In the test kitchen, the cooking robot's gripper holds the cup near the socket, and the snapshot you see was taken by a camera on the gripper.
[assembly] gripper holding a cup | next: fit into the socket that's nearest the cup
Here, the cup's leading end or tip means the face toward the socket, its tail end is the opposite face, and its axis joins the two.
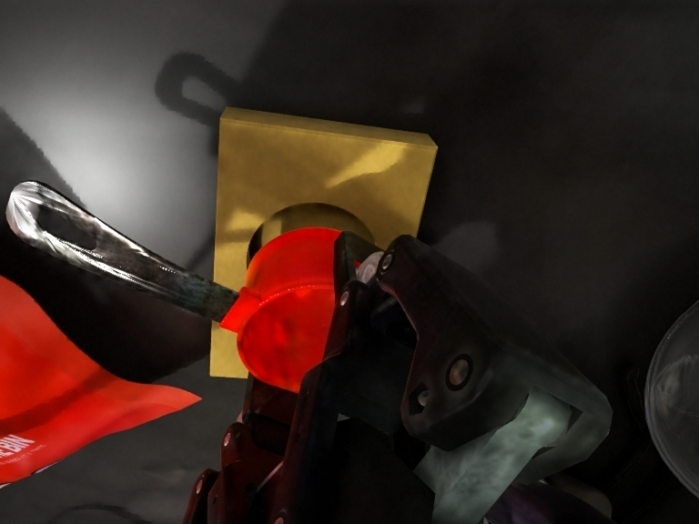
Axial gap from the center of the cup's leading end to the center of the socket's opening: 11.2 mm
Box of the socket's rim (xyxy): [246, 202, 378, 318]
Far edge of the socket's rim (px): (315, 318)
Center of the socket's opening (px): (313, 264)
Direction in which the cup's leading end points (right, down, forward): [-0.09, -0.62, 0.78]
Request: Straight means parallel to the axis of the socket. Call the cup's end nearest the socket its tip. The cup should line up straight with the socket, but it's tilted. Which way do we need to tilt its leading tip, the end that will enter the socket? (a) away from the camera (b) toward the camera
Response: a
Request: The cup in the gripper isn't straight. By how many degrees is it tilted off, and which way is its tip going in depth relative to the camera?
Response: 10°, tip toward the camera
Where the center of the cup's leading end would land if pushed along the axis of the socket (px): (313, 264)
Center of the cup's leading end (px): (314, 278)
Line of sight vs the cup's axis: 40°
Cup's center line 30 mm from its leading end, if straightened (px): (316, 324)
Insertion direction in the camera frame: [-0.08, -0.48, 0.87]
